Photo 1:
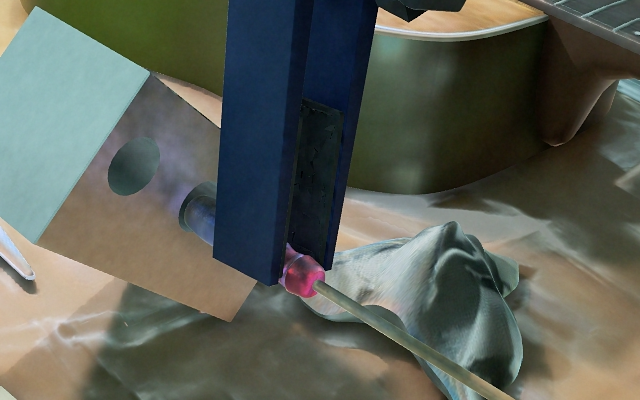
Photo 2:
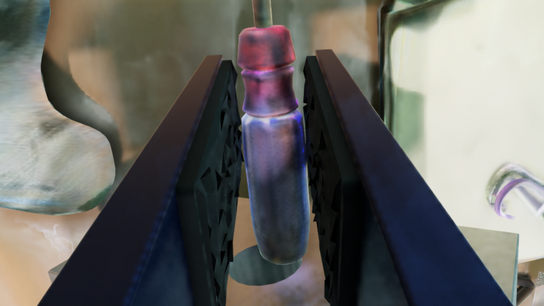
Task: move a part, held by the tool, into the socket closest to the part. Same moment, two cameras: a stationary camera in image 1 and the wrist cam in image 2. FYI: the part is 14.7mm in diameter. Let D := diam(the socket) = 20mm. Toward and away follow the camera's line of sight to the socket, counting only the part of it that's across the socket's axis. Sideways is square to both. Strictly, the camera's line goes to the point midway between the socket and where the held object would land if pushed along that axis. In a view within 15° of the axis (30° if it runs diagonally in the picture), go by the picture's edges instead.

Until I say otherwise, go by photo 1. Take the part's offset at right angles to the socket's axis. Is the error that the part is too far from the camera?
No
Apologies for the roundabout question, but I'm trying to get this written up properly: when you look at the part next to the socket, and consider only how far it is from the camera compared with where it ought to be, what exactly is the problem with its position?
It's too close to the camera
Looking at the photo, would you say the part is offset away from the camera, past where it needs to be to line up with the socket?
No
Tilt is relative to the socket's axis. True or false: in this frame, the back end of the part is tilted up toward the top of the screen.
True
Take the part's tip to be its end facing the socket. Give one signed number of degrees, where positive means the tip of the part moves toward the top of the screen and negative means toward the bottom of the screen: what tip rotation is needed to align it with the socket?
2
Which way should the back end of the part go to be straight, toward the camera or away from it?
Away from the camera, by 5°.
